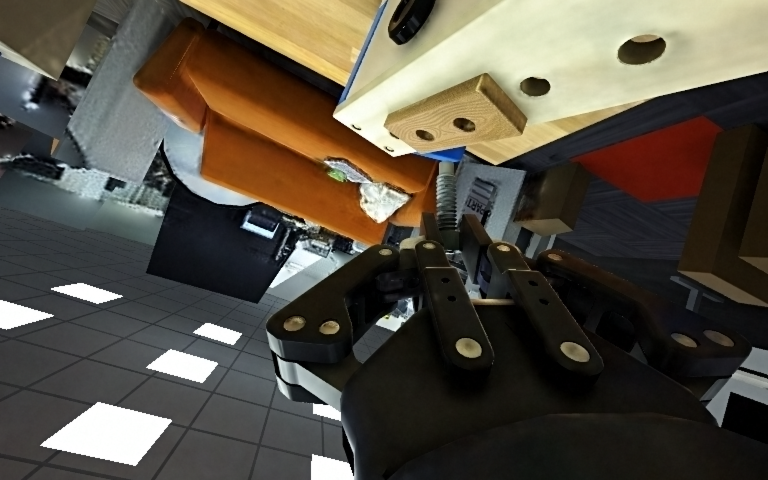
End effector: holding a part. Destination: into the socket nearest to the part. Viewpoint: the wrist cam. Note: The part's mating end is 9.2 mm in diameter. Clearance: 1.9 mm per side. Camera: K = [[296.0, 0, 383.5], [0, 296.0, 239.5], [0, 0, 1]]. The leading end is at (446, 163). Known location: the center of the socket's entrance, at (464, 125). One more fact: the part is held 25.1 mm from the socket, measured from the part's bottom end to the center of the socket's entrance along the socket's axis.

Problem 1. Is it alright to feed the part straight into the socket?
No. Tilt the part's back end 20° to the left and 4° away from the viewer, pivoting on its leading end. Move the part 1.7 mm to the right. Then push it straight in.
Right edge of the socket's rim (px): (474, 128)
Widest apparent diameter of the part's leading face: 15 px
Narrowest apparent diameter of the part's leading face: 6 px
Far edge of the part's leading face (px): (445, 166)
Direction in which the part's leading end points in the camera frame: [0.03, -0.98, 0.18]
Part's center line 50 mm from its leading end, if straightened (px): (415, 242)
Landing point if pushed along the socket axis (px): (461, 124)
